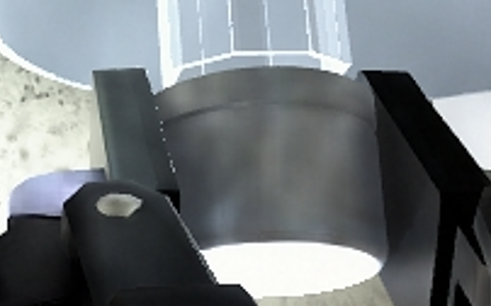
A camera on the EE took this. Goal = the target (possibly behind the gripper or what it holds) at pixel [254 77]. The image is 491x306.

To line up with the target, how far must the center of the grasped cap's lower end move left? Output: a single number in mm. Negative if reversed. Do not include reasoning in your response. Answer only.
0
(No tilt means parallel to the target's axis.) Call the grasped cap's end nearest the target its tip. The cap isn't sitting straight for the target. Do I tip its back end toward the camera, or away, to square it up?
Away
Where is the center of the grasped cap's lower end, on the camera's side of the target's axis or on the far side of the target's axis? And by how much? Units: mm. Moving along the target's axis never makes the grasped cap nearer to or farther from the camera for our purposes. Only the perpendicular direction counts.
Camera's side, 3 mm
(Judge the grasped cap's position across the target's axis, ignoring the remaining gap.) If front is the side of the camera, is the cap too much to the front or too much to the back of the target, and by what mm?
Too much to the front, 3 mm.
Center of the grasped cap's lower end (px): (254, 111)
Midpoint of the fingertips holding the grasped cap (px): (244, 133)
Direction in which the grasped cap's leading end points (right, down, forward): [0.00, -0.87, 0.49]
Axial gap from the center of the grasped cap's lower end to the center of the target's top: 6 mm
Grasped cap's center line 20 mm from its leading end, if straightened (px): (267, 263)
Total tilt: 9°
